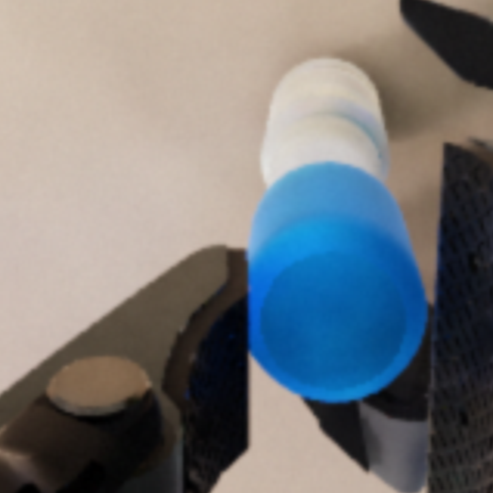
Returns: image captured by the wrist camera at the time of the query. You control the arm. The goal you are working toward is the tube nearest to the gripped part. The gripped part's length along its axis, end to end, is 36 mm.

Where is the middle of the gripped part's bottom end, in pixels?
[327, 235]

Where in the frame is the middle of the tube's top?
[325, 188]

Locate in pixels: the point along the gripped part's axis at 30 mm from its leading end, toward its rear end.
[332, 304]

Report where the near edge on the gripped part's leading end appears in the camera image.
[327, 160]

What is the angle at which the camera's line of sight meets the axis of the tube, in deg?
19 degrees

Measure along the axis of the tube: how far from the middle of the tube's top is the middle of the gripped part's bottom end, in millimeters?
25.4 mm

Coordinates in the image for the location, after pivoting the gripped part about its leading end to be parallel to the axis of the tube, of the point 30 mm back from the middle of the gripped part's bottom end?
[328, 319]

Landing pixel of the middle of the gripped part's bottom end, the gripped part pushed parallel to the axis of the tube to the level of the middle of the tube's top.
[327, 185]

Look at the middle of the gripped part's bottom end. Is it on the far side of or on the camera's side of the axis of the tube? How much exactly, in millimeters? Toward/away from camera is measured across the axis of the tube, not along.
Camera's side, 0.6 mm

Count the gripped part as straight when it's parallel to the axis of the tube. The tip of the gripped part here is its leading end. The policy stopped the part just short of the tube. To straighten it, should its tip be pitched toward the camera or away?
Its tip should be pitched toward the camera.

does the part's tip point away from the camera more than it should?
yes
